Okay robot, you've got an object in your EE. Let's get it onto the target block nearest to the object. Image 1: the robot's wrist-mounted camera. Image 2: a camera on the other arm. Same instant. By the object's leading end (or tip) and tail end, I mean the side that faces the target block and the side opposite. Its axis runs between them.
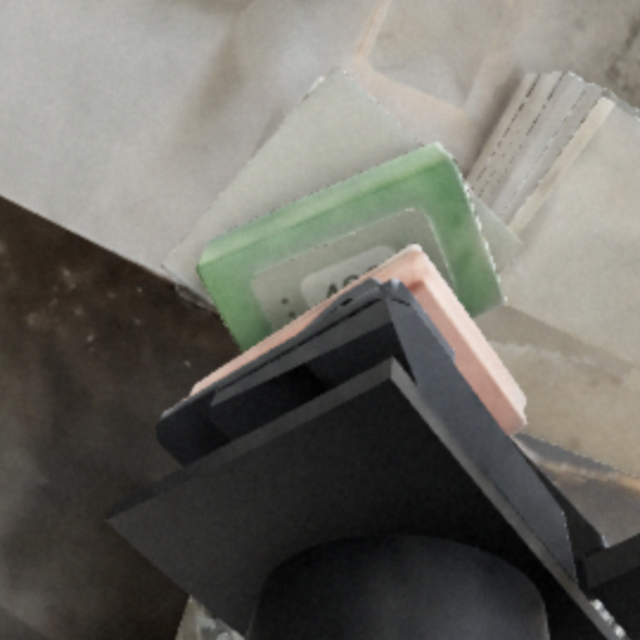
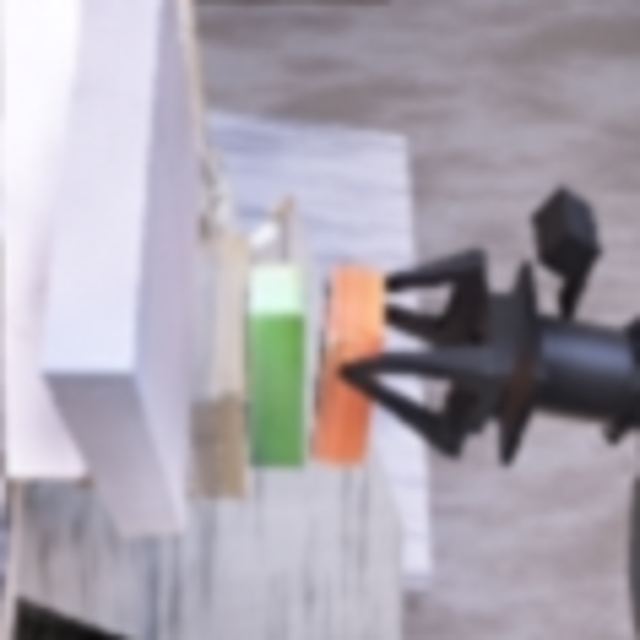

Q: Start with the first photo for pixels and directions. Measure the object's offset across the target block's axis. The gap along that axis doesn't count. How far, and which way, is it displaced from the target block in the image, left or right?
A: 6.0 mm left

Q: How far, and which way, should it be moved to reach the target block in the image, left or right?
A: 6.0 mm right

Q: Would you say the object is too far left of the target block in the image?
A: Yes

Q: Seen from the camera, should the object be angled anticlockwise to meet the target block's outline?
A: No

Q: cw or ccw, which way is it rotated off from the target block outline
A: ccw

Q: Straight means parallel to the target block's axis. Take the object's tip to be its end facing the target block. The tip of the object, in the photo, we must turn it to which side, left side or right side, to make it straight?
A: left

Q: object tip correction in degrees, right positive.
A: -6

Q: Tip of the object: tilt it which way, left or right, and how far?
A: 6° to the left

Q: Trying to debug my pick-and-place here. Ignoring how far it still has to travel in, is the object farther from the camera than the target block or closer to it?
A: Farther
